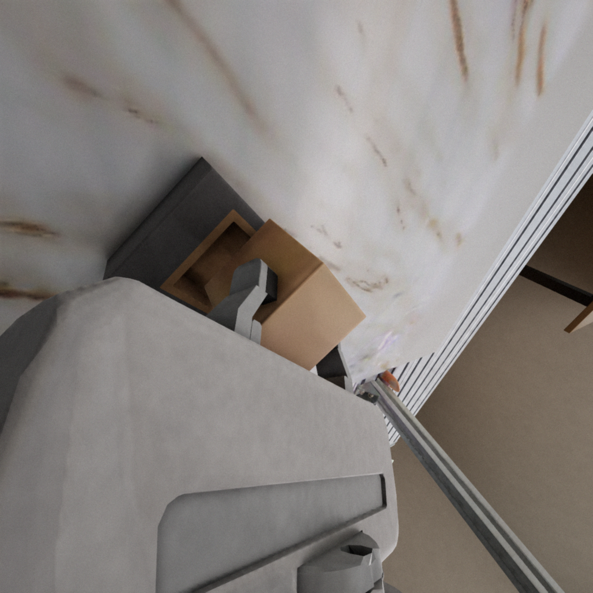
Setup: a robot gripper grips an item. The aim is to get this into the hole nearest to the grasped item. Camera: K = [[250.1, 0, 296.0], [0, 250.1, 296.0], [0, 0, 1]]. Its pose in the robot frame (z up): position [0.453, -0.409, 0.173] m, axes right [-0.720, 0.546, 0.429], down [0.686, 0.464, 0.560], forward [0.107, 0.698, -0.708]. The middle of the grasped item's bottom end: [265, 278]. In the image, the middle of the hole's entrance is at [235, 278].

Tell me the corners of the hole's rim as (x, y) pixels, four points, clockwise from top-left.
[233, 221], [287, 271], [236, 322], [170, 286]

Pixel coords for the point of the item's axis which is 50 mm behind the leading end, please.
[298, 321]

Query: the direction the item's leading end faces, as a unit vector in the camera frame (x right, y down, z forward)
[-0.46, -0.54, 0.70]

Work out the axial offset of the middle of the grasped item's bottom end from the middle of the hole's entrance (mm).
20.9 mm

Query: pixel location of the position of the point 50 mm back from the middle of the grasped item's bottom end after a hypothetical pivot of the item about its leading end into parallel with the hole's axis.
[295, 323]

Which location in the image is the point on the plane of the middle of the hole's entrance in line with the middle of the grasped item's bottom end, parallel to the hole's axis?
[256, 264]

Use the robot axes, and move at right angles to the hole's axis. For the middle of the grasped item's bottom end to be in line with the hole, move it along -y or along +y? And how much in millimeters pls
-y, 4.2 mm

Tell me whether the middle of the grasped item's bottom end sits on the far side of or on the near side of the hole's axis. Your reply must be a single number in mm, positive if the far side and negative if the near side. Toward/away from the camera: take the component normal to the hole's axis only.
-2.0

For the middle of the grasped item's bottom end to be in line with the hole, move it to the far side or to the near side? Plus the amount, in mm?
far side, 2.0 mm

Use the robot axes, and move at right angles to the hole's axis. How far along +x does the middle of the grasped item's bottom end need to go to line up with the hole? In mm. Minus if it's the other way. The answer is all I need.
18.8

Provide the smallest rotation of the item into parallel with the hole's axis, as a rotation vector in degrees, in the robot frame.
[1, 2, 0]

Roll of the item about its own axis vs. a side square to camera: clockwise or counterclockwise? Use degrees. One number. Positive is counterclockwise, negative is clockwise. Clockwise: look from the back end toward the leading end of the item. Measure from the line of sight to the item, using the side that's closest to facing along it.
9

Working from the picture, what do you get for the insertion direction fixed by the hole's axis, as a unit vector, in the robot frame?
[0.00, 0.00, -1.00]

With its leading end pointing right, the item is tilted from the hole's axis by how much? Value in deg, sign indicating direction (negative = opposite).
-2

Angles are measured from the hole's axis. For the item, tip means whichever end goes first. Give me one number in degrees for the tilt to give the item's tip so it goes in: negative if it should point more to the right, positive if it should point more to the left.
-2°

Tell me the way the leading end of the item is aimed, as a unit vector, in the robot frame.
[0.04, -0.01, -1.00]

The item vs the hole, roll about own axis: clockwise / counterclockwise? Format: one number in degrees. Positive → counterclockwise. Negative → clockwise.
-1
